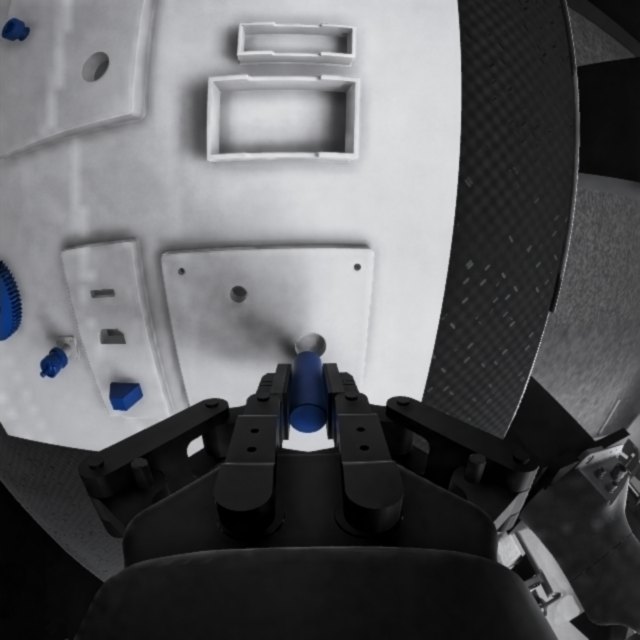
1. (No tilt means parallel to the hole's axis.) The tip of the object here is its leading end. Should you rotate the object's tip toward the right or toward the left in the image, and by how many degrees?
Toward the left, 3.7°
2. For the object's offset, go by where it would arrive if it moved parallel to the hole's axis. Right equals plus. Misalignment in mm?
-4 mm
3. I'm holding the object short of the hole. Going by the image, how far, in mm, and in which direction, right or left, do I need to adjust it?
4 mm, right
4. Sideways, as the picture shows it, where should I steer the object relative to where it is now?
Further right
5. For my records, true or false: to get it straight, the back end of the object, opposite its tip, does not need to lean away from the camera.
False
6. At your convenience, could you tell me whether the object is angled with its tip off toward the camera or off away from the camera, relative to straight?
Away
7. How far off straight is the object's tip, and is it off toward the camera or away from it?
4.9°, away from the camera
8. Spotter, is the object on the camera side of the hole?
No
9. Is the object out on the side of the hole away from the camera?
Yes
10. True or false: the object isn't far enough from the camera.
False
